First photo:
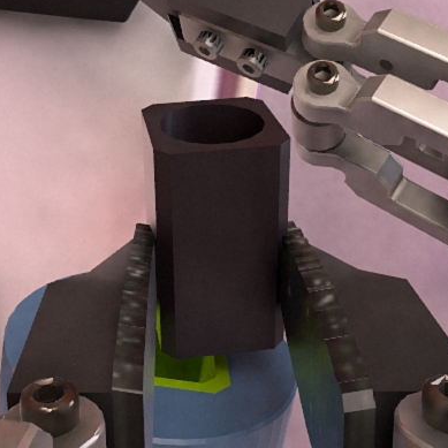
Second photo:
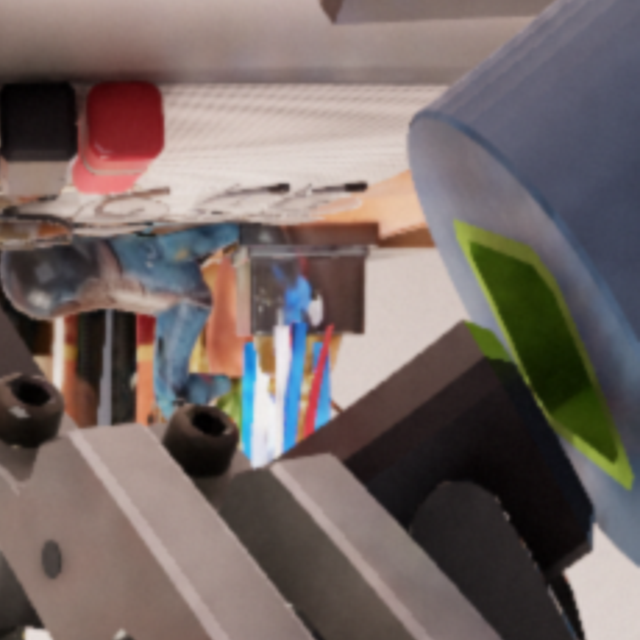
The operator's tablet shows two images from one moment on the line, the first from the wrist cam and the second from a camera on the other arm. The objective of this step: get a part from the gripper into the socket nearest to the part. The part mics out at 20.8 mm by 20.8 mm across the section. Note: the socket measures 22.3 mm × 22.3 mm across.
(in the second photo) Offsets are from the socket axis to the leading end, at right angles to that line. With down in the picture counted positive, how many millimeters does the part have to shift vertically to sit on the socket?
-5.4 mm

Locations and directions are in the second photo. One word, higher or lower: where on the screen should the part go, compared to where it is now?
higher

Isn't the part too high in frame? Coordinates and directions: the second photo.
No

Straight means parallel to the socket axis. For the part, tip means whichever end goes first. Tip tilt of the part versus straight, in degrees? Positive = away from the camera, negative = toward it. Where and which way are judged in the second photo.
-12°

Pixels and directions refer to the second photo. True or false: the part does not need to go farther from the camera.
False

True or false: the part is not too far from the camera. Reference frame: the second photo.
True

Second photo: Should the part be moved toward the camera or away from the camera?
away from the camera
